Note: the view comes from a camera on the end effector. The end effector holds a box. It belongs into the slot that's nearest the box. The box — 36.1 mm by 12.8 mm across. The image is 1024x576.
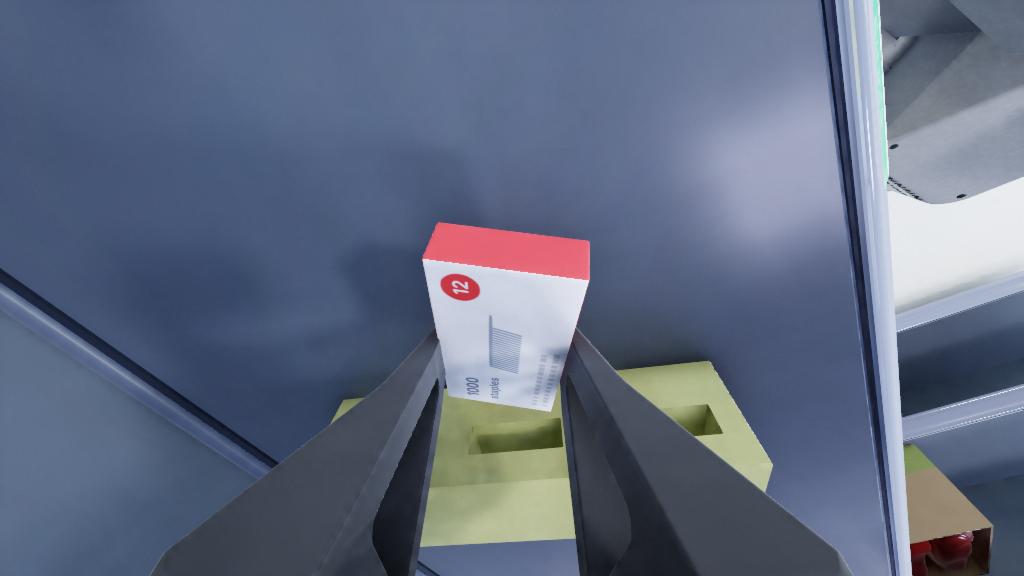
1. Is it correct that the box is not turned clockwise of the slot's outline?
No

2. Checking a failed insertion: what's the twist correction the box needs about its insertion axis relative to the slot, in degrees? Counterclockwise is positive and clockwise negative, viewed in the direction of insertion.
7°

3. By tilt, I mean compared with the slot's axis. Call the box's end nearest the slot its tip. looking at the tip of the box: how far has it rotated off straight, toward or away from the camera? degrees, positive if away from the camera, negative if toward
+20°

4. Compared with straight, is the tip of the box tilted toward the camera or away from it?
The tip is tilted 20° away from the camera.

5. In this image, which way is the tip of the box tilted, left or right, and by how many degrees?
Left, 8 degrees
